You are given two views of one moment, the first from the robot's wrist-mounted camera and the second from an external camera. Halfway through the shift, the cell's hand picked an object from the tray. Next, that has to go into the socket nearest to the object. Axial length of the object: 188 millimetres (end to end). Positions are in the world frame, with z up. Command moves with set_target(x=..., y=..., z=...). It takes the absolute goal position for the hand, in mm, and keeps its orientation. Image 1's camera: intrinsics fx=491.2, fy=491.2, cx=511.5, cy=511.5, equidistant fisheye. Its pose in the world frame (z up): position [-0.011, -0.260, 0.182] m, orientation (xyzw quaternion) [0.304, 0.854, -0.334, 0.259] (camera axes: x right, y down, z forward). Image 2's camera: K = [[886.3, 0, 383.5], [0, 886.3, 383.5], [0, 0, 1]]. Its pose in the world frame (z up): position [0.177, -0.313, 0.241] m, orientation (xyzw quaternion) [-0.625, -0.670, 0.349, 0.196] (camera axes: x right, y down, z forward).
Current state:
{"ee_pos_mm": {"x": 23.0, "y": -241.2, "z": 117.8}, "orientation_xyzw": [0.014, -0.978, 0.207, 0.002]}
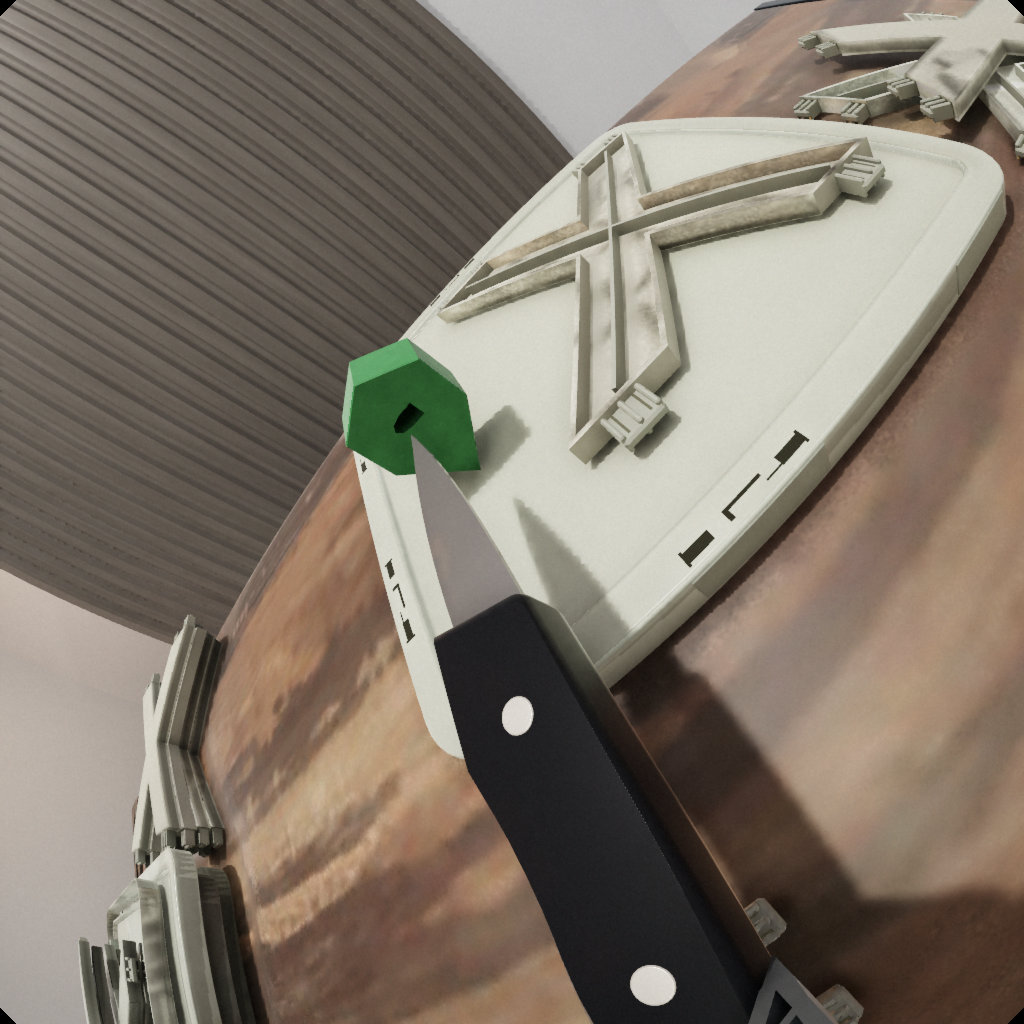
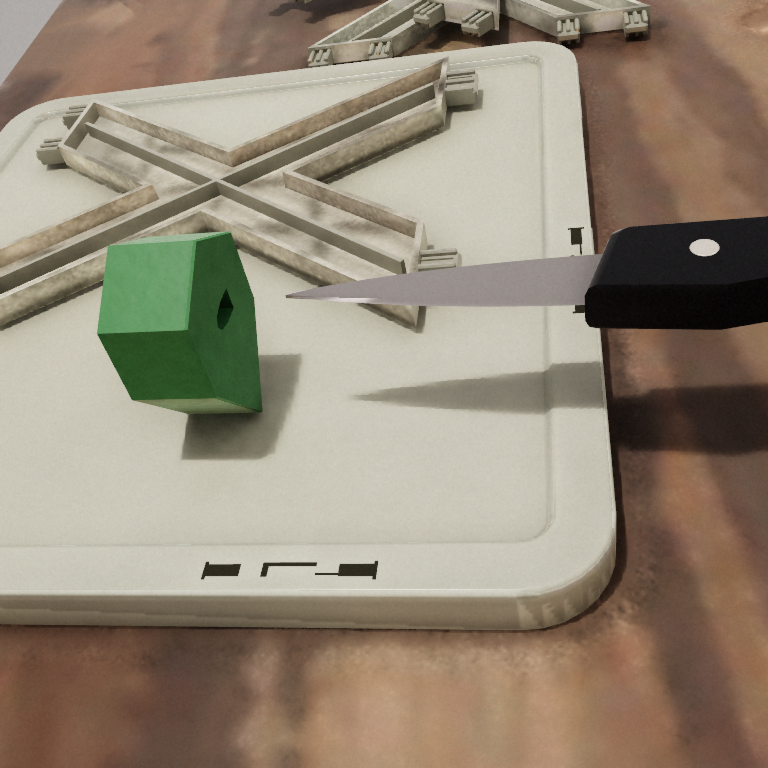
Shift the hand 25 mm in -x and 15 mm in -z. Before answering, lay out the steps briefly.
Now at {"x": 23.0, "y": -241.2, "z": 117.8}
Move by {"x": -25.0, "y": 0.0, "z": -15.0}
x: 23.0 - 25.0 = -2.0
y: -241.2 + 0.0 = -241.2
z: 117.8 - 15.0 = 102.8
Answer: set_target(x=-2.0, y=-241.2, z=102.8)
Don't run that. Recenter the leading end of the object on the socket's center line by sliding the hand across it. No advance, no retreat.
set_target(x=24.6, y=-241.2, z=115.2)
